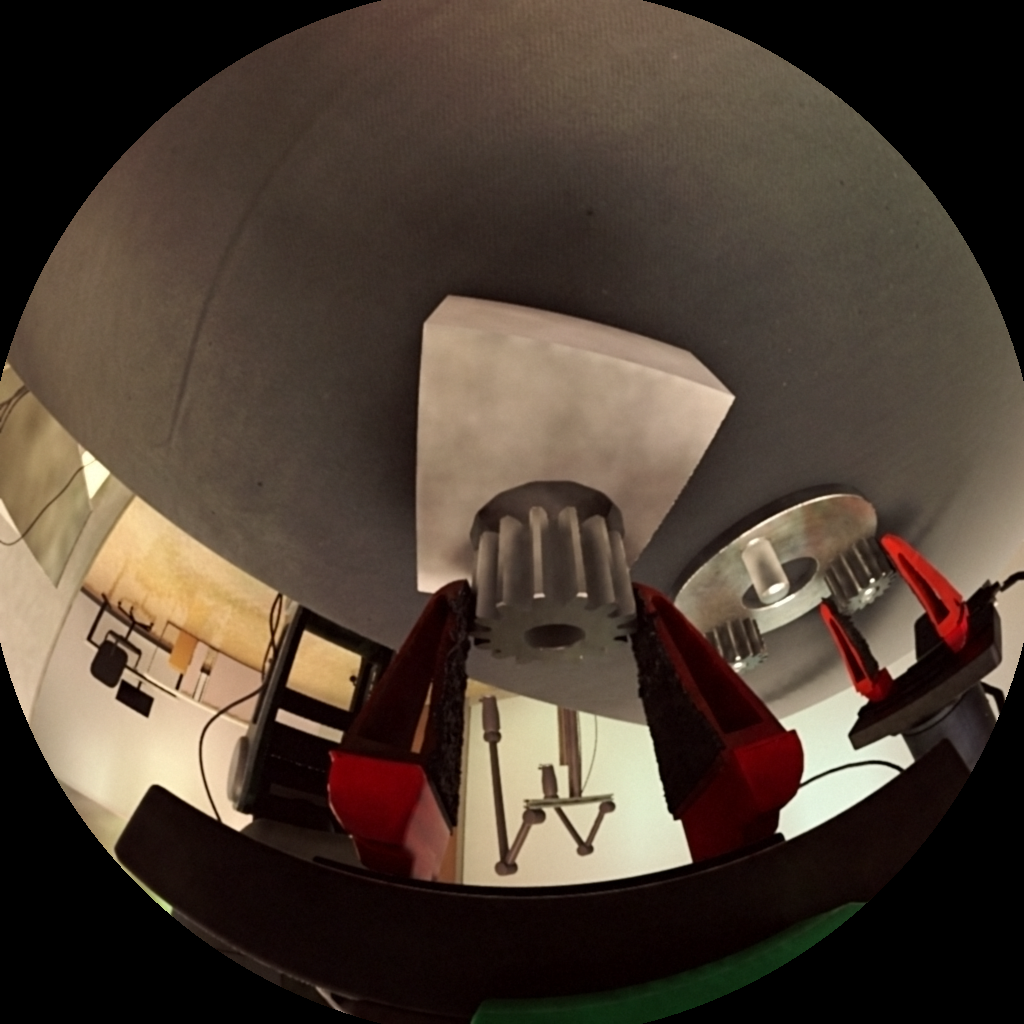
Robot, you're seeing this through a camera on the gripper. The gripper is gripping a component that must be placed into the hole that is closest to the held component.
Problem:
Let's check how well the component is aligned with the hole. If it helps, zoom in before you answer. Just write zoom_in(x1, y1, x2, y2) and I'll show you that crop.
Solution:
zoom_in(360, 350, 690, 680)
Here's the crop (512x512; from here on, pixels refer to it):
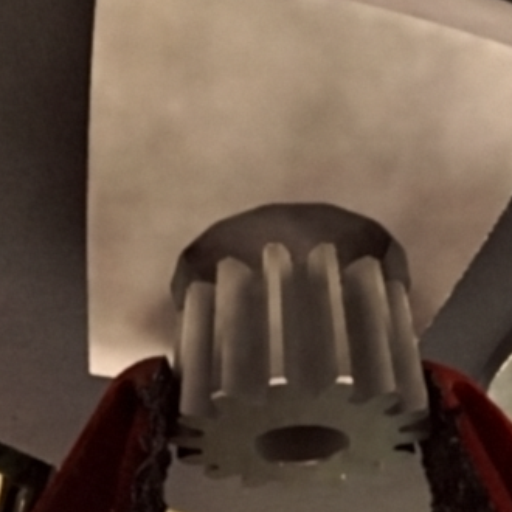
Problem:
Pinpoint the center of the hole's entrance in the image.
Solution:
x=291, y=294
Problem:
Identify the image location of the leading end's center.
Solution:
x=293, y=321
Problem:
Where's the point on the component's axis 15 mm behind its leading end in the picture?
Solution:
x=297, y=392
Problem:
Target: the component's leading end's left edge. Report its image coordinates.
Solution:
x=180, y=328
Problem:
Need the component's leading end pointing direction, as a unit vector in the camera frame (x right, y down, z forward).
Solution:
[0.02, -0.72, 0.69]
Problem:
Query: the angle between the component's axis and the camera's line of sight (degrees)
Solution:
53
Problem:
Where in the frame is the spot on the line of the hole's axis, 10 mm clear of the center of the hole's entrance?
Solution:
x=294, y=339
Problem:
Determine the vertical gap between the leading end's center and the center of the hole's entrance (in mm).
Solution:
2.6
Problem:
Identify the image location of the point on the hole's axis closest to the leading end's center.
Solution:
x=292, y=305
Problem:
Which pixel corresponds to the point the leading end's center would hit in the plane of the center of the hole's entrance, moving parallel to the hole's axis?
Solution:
x=292, y=310
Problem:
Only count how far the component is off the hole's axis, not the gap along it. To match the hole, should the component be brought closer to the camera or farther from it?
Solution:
Closer
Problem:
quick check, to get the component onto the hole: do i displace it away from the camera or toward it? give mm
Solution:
toward the camera, 4.5 mm
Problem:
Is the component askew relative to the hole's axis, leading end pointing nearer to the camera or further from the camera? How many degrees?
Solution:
1° nearer
